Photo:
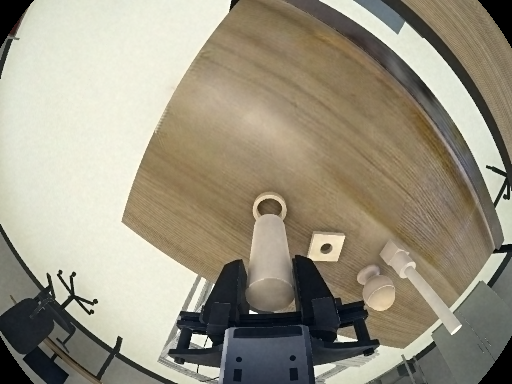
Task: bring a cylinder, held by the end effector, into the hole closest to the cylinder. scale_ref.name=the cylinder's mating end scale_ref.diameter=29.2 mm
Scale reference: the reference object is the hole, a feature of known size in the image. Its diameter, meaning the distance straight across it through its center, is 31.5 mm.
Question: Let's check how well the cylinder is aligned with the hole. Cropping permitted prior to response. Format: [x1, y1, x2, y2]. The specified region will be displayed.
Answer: [200, 160, 380, 340]
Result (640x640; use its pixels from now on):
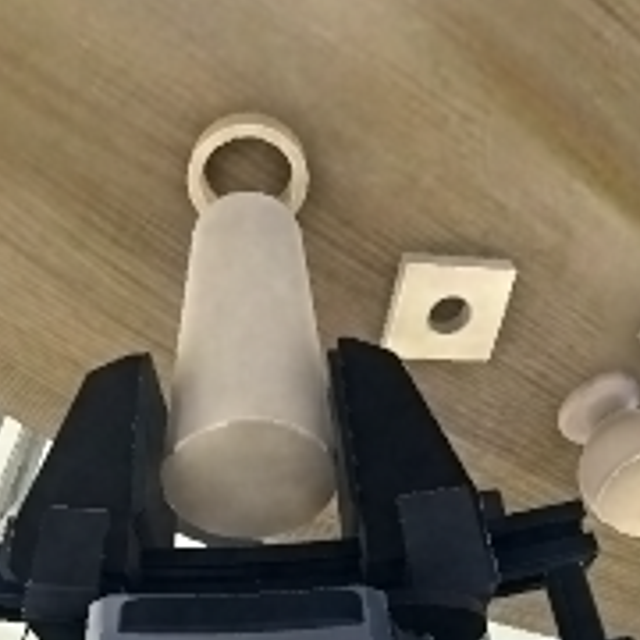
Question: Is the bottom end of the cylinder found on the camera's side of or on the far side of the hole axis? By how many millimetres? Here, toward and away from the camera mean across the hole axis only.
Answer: 4 mm to the camera's side
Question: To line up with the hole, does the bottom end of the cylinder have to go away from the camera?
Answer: yes
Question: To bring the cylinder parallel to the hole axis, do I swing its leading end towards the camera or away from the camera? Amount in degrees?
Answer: 0°
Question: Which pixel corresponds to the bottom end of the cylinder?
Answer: [246, 240]
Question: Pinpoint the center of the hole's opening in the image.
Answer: [247, 182]
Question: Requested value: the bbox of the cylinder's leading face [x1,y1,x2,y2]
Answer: [193, 191, 300, 287]
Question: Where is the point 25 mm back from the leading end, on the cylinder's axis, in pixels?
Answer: [248, 287]
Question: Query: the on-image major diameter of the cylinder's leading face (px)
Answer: 108
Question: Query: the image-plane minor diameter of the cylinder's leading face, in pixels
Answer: 96
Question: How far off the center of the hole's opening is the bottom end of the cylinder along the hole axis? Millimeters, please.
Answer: Can't tell exactly from this far: about 49 to 74 mm. A closer look would settle it.
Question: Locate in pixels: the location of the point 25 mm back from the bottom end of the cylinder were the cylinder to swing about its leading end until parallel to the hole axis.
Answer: [246, 287]
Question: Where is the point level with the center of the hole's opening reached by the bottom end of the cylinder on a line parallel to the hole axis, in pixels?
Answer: [247, 171]
